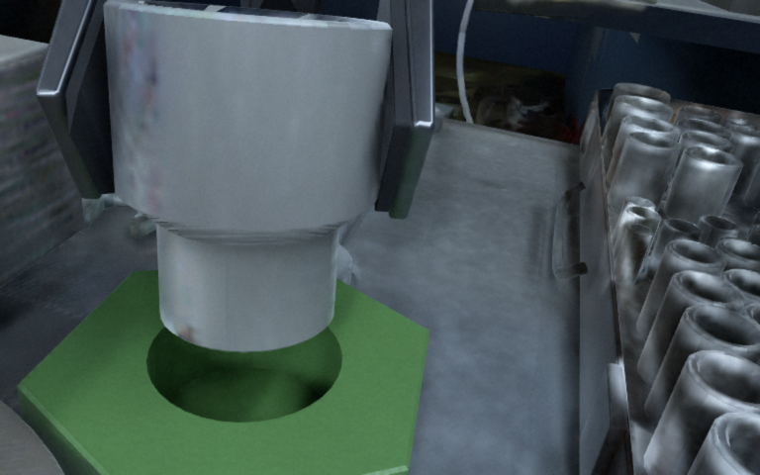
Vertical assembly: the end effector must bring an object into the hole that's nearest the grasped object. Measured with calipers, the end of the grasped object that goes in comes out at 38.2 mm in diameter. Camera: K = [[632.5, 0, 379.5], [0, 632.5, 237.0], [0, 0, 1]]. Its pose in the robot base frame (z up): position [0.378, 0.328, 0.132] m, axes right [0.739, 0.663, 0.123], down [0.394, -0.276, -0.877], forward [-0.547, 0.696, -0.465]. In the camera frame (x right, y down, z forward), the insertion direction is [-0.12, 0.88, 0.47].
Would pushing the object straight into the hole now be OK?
Not yet. Tilt the object's rear end 8 degrees towards the camera, pivoting on its bottom. Move the object 4.7 mm towards the camera. Then guide it straight in.
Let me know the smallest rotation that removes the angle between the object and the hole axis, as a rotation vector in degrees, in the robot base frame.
[4, 7, 0]
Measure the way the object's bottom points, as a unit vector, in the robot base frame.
[0.12, -0.07, -0.99]
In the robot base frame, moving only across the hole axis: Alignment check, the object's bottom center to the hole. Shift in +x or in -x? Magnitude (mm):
+x, 3.6 mm
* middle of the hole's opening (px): [247, 352]
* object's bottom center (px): [249, 310]
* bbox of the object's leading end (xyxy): [160, 275, 334, 355]
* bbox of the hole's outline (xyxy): [146, 299, 342, 421]
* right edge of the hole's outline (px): [341, 352]
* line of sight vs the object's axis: 63 degrees
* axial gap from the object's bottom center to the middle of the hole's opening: 8.3 mm
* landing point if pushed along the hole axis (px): [248, 340]
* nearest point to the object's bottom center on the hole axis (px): [248, 322]
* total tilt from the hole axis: 8 degrees
